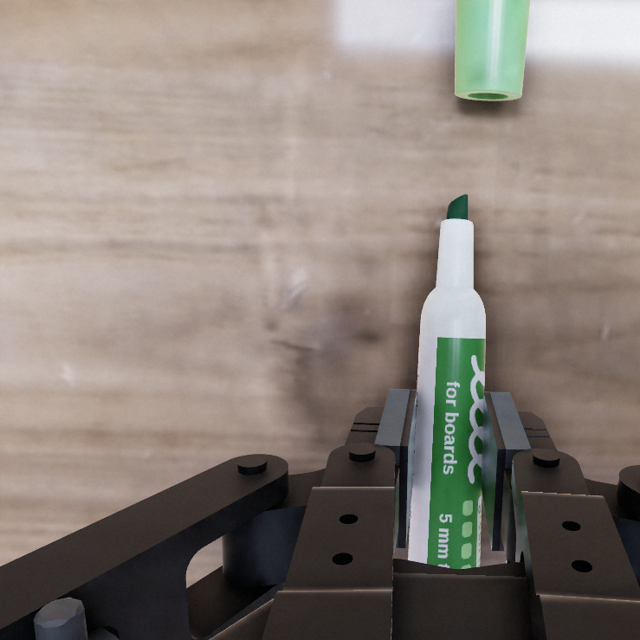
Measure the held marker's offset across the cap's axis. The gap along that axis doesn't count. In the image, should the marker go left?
No

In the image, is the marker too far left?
Yes

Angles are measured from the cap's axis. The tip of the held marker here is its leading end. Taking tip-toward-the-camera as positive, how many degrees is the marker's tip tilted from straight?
-12.1 degrees

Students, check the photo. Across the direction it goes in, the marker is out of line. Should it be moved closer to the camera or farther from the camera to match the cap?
Closer

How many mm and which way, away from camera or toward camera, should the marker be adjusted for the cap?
2.6 mm toward the camera.

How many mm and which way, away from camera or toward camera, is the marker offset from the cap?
2.6 mm away from the camera.
